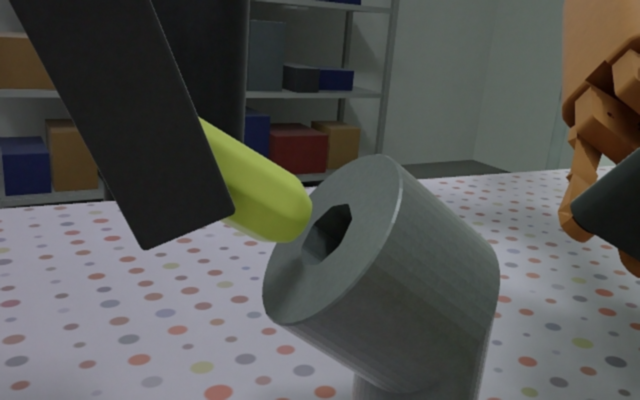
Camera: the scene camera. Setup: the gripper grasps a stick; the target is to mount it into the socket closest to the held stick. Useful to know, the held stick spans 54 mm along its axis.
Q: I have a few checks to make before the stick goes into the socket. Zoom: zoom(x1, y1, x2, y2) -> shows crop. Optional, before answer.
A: zoom(170, 100, 400, 330)
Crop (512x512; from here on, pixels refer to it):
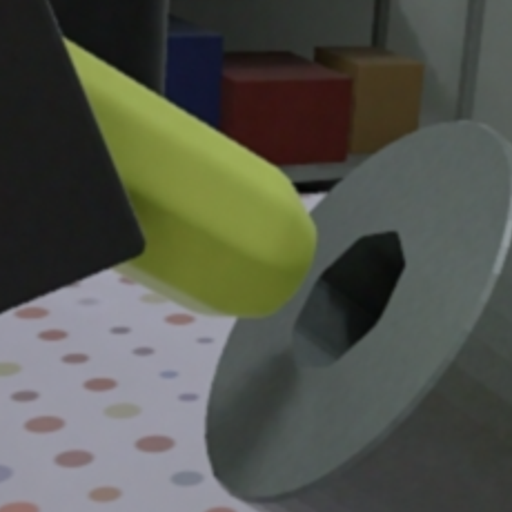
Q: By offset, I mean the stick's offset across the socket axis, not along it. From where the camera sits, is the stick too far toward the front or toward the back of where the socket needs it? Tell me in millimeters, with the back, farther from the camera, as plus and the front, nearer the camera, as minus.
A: +1.1 mm
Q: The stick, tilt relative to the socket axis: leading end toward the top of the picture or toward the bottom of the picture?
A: Up
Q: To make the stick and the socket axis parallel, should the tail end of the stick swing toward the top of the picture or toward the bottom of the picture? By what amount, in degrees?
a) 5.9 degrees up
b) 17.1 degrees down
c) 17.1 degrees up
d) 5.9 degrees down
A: a
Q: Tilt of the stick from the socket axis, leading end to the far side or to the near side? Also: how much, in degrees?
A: Far side, 2.6 degrees
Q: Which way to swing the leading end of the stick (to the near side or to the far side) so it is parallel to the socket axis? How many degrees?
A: Near side, 2.6 degrees
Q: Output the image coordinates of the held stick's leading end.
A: [286, 270]
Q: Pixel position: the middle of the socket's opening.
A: [346, 298]
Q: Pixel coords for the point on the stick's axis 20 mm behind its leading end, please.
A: [144, 189]
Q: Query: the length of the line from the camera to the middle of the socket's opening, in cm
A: 15.1 cm
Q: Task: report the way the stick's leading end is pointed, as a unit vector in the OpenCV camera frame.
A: [0.77, 0.46, 0.44]
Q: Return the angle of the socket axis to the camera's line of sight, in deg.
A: 63.8 degrees
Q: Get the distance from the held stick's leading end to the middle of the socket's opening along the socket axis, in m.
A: 0.0079 m
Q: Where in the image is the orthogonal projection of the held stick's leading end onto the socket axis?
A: [297, 262]
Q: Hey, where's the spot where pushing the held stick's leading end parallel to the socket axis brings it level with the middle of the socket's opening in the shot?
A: [335, 305]
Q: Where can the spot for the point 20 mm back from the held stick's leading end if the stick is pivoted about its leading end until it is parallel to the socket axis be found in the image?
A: [153, 172]
